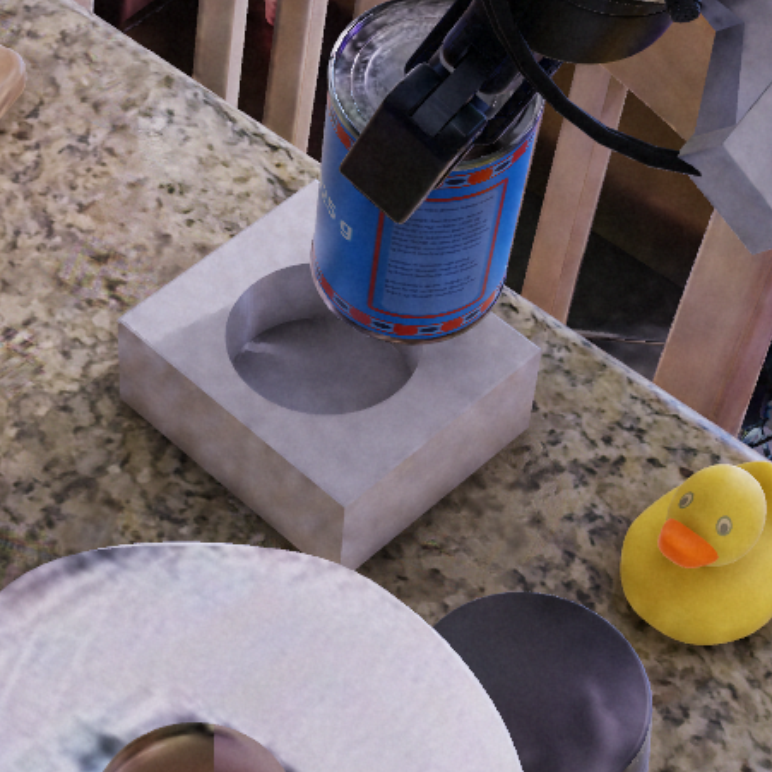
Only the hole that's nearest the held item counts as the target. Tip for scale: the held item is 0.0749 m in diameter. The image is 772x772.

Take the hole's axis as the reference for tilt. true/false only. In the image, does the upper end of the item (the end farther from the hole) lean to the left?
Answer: false
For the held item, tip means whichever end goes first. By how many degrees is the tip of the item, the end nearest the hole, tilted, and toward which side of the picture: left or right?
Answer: 2° to the left
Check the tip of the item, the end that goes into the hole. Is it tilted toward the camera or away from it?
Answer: Away from it
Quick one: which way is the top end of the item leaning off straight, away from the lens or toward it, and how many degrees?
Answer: Toward the lens, 7°
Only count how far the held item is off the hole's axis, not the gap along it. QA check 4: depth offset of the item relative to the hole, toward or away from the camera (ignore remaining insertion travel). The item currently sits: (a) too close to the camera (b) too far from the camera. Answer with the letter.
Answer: b
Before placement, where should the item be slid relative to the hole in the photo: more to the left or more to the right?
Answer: It should be slid more to the left.
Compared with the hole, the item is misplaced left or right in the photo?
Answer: Right
